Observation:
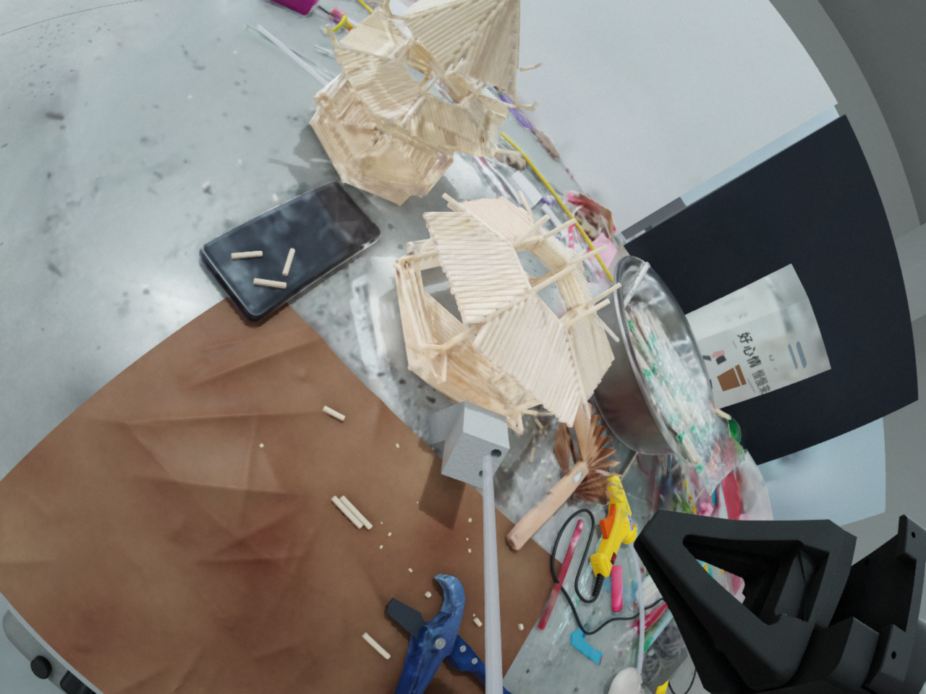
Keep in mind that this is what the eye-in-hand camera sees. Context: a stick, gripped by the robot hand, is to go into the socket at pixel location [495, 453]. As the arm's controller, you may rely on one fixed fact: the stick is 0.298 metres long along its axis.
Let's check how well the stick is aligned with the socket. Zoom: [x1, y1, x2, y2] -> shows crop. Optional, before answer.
[440, 430, 540, 530]
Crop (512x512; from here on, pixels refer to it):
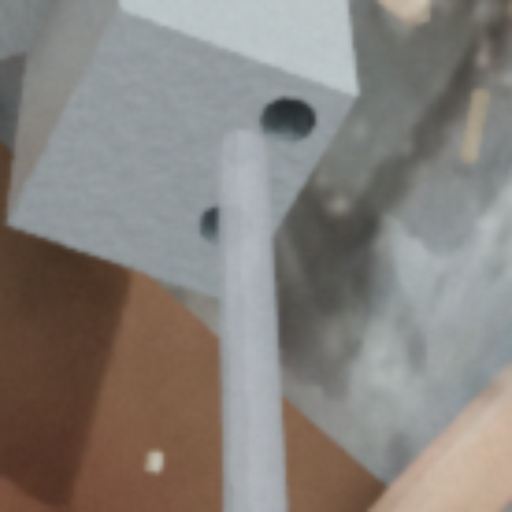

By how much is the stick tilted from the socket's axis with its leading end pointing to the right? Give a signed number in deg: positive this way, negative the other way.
-0.4

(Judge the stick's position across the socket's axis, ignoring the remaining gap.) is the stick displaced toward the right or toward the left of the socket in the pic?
toward the left

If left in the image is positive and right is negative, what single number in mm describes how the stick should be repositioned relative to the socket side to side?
-6.6 mm

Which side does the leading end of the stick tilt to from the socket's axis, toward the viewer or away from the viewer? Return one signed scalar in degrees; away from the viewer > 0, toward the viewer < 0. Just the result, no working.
-0.3

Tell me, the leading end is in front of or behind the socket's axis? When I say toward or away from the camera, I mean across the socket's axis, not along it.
Behind

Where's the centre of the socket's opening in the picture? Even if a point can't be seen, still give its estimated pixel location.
(287, 120)

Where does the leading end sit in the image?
(241, 149)

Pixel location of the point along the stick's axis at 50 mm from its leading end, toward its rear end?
(251, 392)

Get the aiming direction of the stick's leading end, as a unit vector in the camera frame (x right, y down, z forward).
[0.03, -0.35, 0.94]

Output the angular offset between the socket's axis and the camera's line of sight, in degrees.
35.6°

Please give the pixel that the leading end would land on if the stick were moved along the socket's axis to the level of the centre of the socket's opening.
(241, 142)

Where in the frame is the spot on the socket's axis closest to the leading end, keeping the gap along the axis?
(288, 127)

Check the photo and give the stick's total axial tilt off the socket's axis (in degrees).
0.5°
